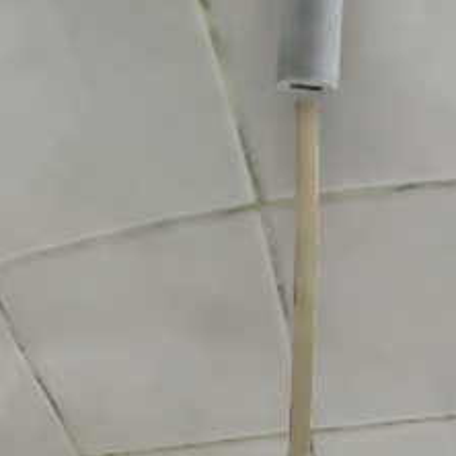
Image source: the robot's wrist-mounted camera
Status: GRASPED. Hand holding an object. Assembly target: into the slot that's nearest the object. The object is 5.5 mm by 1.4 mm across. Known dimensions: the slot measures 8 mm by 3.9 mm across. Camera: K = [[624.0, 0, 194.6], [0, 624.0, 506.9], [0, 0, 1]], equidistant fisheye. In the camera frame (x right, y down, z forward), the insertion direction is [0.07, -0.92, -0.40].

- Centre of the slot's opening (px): [306, 87]
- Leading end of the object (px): [305, 102]
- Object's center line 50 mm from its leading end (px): [305, 294]
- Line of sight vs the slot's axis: 74°
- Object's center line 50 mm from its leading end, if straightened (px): [289, 293]
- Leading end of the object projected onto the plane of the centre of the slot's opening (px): [306, 91]

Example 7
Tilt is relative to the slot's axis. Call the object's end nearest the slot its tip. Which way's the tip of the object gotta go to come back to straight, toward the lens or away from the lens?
Toward

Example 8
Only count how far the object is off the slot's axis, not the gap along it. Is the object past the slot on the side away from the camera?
Yes

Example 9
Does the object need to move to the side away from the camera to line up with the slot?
No

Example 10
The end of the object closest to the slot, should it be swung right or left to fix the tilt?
It should be swung right.

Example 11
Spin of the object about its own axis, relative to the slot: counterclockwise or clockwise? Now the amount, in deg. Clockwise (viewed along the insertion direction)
Hard to tell from this view: probably between 19° clockwise and 24° counterclockwise. I'd look again from closer, or from another side.
